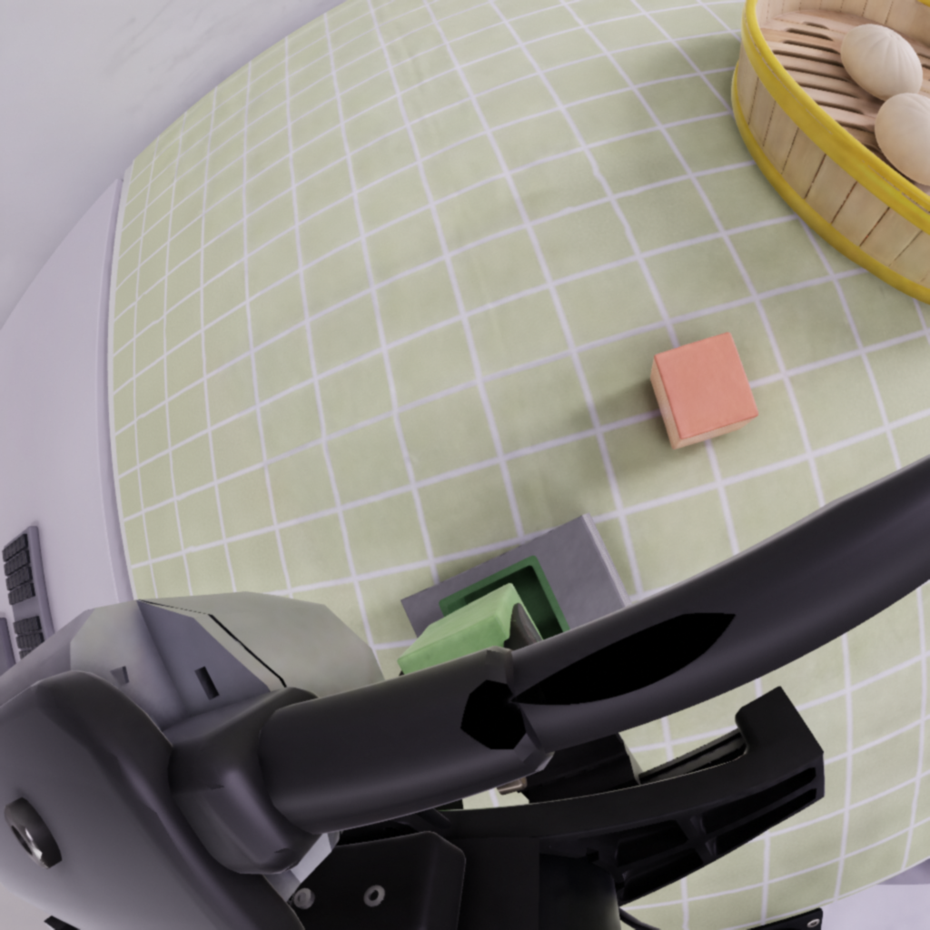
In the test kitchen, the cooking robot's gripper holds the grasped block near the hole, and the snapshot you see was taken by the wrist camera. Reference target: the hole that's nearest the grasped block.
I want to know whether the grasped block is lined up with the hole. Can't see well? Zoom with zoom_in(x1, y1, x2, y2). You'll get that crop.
zoom_in(400, 480, 640, 720)
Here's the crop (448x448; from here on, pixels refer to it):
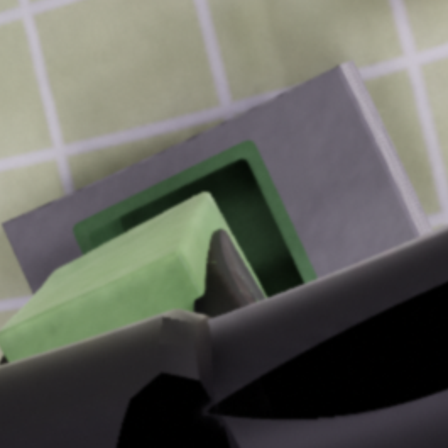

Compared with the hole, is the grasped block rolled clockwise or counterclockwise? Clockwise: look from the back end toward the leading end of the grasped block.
Counterclockwise

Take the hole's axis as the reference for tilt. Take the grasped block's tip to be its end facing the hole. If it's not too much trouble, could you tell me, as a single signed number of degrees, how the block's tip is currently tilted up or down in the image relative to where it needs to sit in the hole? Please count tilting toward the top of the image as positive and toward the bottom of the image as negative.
+3°

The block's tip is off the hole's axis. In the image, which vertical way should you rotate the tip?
Down
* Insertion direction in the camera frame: [0.33, 0.07, 0.94]
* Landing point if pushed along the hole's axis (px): x=198, y=279

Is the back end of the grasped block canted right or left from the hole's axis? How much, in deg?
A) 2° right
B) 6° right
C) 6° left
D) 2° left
B

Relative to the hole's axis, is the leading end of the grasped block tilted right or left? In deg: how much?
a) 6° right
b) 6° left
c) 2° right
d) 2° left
b
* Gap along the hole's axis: 21.8 mm
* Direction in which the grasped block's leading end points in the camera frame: [0.23, 0.02, 0.97]
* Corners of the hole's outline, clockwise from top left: x=82, y=229, x=245, y=156, x=324, y=325, x=157, y=388
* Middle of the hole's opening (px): x=200, y=278
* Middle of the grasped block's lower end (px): x=170, y=307
